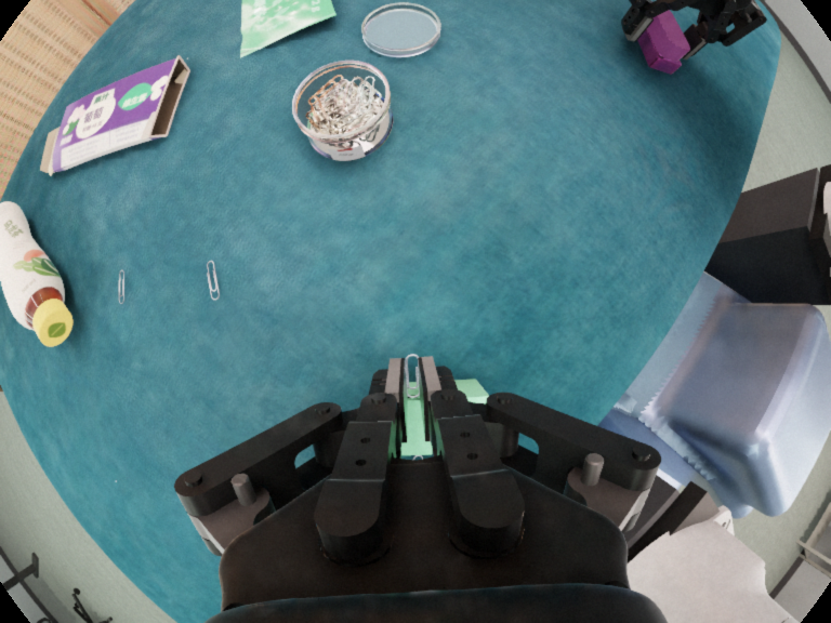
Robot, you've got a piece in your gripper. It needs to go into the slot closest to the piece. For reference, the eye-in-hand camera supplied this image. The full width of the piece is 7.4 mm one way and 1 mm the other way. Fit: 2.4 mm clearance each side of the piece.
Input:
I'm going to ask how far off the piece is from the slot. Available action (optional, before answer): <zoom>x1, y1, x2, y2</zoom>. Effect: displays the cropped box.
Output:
<zoom>350, 320, 460, 430</zoom>
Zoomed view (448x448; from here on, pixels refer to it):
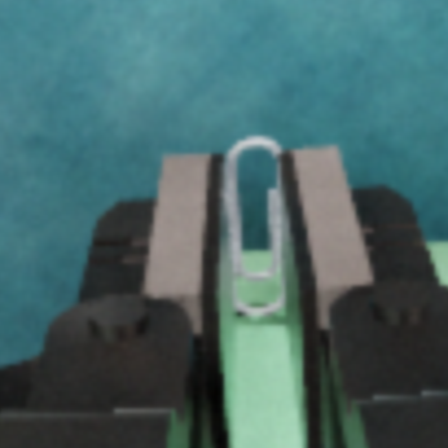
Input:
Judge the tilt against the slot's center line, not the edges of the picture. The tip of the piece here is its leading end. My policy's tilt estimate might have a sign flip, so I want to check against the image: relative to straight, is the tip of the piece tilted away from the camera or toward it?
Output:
The tip is tilted away from the camera.
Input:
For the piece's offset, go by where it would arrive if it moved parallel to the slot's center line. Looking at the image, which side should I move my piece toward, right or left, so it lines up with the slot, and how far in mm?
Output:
Right, 2 mm
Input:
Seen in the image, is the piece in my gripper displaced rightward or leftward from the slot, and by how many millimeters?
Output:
Leftward, 2 mm
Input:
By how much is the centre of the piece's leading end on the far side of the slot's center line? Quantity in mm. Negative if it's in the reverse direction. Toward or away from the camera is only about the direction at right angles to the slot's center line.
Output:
-8
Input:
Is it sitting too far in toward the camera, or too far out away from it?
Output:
Too far in toward the camera
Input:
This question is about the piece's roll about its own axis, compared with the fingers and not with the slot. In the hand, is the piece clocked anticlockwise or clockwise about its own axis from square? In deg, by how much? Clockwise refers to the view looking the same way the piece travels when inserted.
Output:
Unclear from this view: somewhere between 11 degrees clockwise and 23 degrees anticlockwise. A closer look or another angle would help.
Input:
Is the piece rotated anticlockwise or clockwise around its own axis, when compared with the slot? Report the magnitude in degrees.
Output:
Hard to tell from this view: probably between 17 degrees clockwise and 17 degrees anticlockwise. I'd look again from closer, or from another side.
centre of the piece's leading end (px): (260, 314)
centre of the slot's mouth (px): (273, 310)
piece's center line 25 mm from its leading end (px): (251, 159)
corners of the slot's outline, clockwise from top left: (226, 305), (320, 302), (322, 314), (224, 317)
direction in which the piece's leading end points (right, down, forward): [0.04, 0.84, 0.54]
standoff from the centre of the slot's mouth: 2 mm
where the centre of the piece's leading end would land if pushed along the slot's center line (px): (261, 328)
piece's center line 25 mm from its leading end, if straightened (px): (251, 110)
